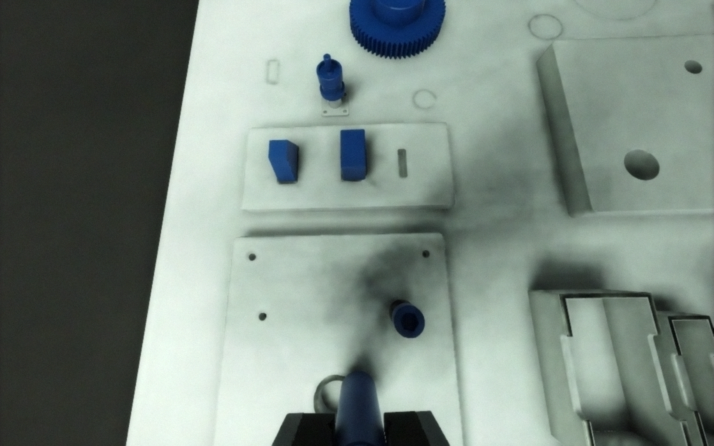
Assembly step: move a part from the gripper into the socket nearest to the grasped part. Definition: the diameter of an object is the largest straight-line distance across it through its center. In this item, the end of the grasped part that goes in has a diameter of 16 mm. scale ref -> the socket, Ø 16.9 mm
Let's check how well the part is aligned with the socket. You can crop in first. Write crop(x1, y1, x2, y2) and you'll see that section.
crop(280, 316, 410, 446)
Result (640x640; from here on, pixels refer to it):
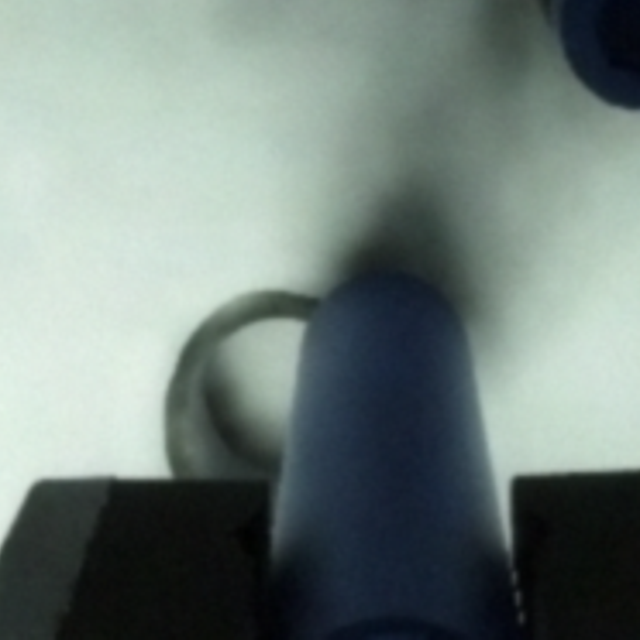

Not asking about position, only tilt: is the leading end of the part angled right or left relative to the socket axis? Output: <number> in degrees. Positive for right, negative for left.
-1

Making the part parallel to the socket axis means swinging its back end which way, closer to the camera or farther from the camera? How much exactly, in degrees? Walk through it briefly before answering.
Leading end at [384, 364]
30 mm back along its center line: [388, 575]
If it were straight, that would be at [374, 595]
The difference has a component of 22.0 px closer to the camera
At about 17.49 px/mm, that's 22.0 / 17.49 = 1.3 mm
Its back end leans asin(1.3 / 30) = 2° that way, so its leading end points farther from the camera
Answer: 2 degrees farther

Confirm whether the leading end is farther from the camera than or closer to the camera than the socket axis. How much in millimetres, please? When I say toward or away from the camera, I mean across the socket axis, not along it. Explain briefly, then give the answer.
Leading end at [384, 364], socket at [279, 421]
Gap along the axis ≈ 1.2 mm
Pushed straight in, it lands at [385, 358]
Its miss has a component of 80.0 px closer to the camera
Scale that way ≈ 12.1 px/mm
Offset = 80.0 / 12.1 = 6.6 mm
Answer: 6.6 mm closer

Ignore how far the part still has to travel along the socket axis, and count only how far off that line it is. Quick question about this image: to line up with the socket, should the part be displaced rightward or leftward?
It should be displaced leftward.

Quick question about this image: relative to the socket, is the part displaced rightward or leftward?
It's displaced rightward.

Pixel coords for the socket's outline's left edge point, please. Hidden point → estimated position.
[188, 405]

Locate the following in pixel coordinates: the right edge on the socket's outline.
[372, 437]

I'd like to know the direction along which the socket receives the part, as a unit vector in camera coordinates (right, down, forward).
[0.03, 0.21, 0.98]

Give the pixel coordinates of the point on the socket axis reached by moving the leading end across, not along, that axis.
[278, 428]

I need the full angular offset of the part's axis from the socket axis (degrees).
3
